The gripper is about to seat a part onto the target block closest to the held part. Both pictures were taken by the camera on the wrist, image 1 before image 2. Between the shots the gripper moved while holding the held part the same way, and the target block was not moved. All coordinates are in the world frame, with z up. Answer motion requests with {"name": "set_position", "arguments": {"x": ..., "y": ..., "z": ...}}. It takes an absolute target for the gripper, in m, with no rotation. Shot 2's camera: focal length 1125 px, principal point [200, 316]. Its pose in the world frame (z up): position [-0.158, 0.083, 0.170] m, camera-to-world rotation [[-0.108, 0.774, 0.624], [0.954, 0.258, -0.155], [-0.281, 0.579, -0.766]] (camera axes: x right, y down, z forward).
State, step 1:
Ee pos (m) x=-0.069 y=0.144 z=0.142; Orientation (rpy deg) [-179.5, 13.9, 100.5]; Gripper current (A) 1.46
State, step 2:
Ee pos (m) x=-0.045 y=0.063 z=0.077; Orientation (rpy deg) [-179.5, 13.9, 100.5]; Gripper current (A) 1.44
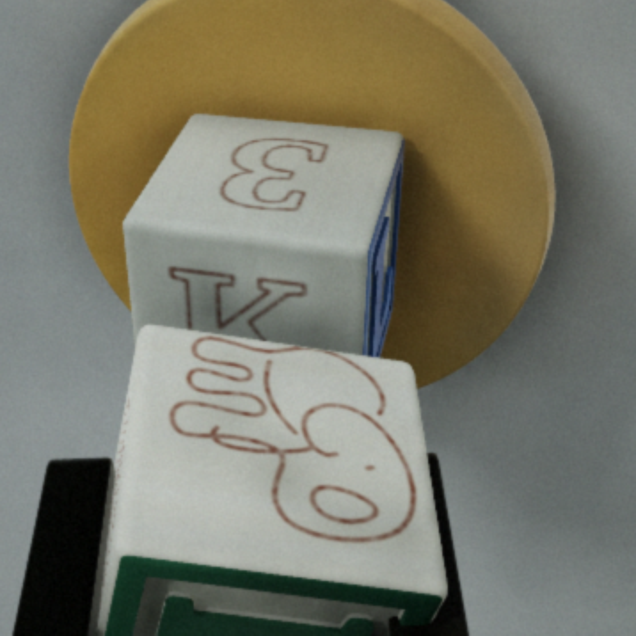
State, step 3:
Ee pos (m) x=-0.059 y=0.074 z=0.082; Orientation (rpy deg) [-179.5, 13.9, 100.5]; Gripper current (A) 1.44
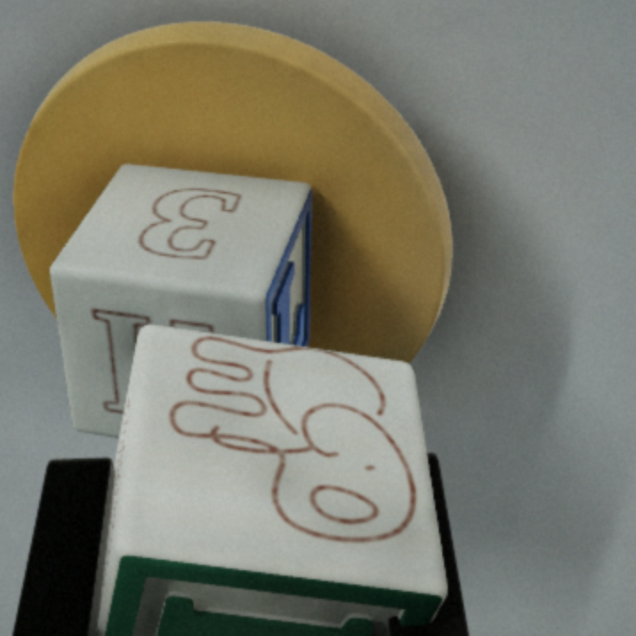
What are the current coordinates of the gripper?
x=-0.059 y=0.074 z=0.082
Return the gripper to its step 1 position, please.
{"name": "set_position", "arguments": {"x": -0.069, "y": 0.144, "z": 0.142}}
